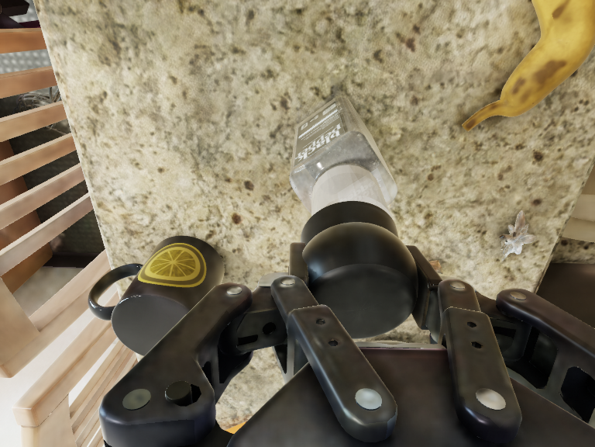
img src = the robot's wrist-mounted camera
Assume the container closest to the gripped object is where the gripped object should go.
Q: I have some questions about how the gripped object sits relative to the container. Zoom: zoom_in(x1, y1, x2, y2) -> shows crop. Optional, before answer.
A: zoom_in(260, 150, 430, 320)
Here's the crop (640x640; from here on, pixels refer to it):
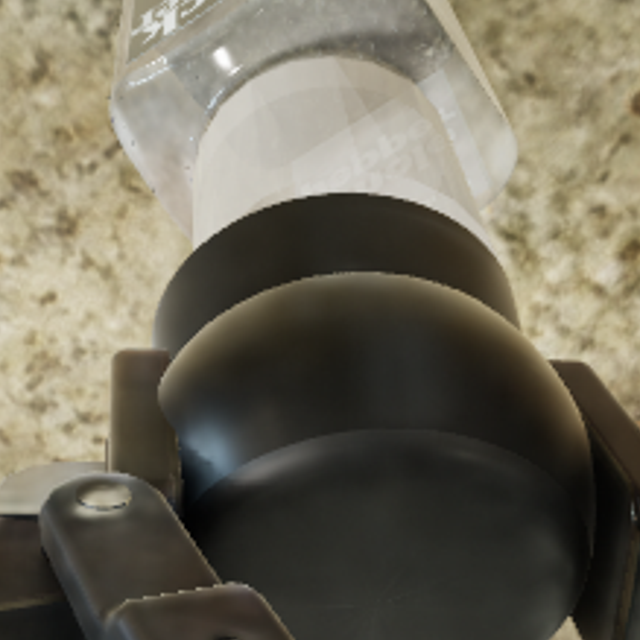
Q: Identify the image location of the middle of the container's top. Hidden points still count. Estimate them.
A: (348, 310)
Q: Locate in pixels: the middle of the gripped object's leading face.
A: (332, 339)
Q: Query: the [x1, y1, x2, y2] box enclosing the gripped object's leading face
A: [152, 190, 515, 464]
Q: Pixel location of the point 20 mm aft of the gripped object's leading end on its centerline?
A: (349, 447)
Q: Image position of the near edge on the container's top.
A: (324, 172)
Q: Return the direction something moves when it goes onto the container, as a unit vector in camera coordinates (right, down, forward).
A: [0.03, -0.50, 0.87]
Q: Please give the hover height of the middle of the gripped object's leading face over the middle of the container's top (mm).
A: 6
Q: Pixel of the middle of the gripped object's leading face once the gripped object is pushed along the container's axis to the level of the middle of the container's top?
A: (328, 314)
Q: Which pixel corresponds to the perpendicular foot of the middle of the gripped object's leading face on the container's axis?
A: (353, 335)
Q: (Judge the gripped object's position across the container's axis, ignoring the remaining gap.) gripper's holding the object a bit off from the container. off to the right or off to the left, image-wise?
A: to the left
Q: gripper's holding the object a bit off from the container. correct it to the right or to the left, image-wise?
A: to the right
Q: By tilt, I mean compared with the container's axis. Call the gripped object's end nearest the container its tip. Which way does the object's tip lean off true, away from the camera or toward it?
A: Toward
